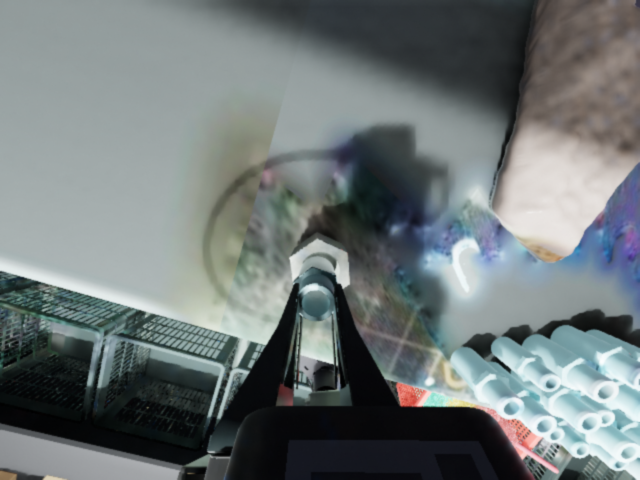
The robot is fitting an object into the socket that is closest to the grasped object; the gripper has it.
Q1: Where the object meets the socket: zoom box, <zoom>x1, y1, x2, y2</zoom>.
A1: <zoom>280, 230, 380, 330</zoom>
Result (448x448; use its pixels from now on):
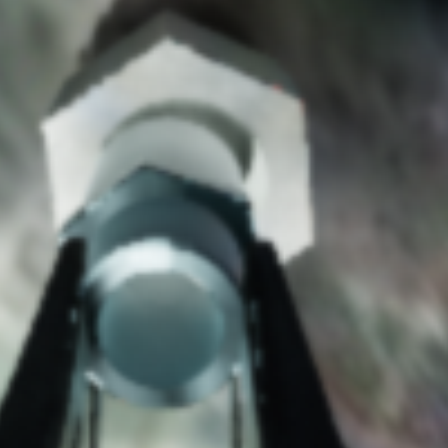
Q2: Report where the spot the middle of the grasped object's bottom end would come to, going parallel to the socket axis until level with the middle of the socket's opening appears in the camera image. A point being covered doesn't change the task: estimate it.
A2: (166, 190)
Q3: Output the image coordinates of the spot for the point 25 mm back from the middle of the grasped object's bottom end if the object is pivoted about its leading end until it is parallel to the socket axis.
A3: (167, 237)
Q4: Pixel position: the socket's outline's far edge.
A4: (183, 267)
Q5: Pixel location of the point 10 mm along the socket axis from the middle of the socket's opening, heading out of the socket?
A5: (181, 200)
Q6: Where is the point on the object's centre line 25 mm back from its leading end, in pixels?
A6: (165, 235)
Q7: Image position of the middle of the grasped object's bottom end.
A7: (166, 191)
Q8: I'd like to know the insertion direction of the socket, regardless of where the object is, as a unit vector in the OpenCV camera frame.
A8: [-0.02, -0.16, 0.99]
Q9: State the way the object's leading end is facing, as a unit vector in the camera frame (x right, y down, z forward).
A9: [0.00, -0.15, 0.99]
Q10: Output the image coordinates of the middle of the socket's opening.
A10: (180, 184)
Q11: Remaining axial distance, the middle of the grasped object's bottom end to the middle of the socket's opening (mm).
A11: Unclear at this size: about 0 to 6 mm. A closer look would help.
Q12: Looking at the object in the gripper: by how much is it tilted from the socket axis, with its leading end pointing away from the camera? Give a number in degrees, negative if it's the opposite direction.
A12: +1
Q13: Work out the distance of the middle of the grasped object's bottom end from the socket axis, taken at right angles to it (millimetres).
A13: 3.1
